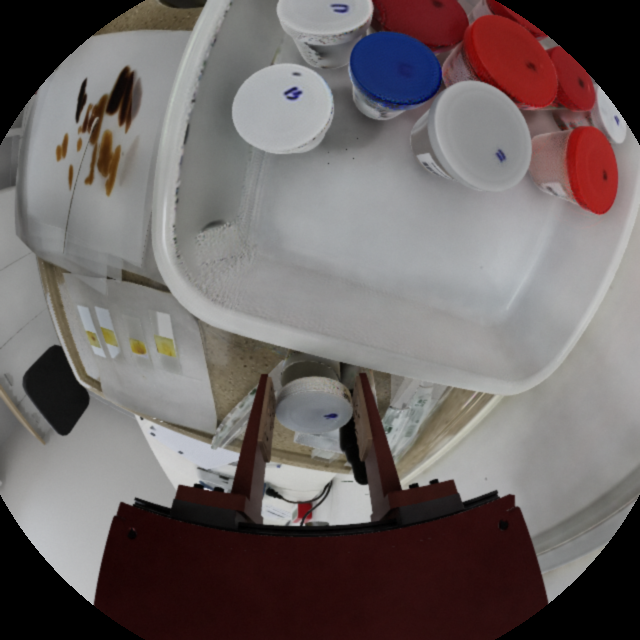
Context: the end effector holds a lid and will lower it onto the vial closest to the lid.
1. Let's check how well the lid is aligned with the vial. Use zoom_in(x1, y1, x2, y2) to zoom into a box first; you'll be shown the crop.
zoom_in(230, 310, 380, 460)
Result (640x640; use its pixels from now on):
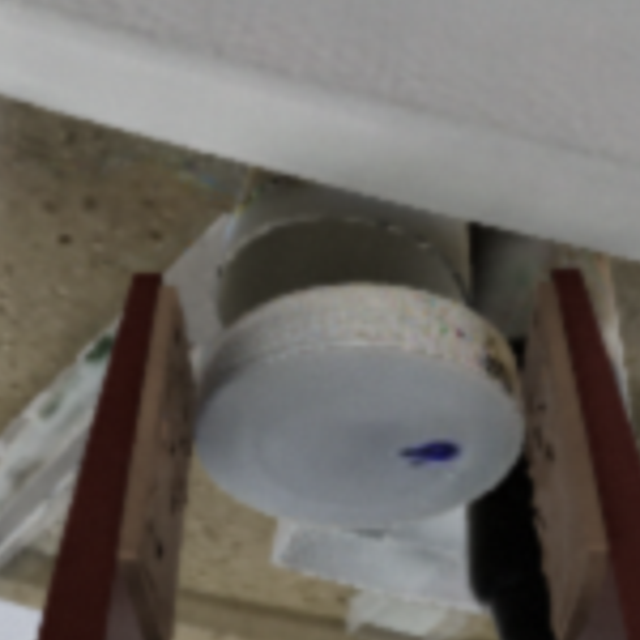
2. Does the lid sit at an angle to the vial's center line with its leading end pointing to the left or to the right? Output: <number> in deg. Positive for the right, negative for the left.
-5
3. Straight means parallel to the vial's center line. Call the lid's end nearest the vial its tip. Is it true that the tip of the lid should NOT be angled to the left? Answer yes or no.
yes
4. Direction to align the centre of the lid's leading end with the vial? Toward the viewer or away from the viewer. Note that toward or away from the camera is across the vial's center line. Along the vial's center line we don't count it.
Away
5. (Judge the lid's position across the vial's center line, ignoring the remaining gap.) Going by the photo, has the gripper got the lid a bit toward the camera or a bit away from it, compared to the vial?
A bit toward the camera, 5.5 mm.
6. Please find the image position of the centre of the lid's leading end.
(357, 390)
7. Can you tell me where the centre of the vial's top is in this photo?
(340, 311)
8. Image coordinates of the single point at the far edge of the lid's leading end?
(347, 476)
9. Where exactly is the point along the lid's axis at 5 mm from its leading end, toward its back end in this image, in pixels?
(358, 420)
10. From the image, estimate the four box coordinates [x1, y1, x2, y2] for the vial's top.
[211, 215, 470, 393]
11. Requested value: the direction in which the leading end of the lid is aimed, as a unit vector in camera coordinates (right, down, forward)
[-0.04, -0.56, 0.83]
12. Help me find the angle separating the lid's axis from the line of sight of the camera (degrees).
52
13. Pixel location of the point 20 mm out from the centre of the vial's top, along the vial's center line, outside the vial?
(328, 415)
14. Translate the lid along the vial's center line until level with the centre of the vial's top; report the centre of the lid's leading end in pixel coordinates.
(367, 288)
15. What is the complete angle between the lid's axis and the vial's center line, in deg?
6
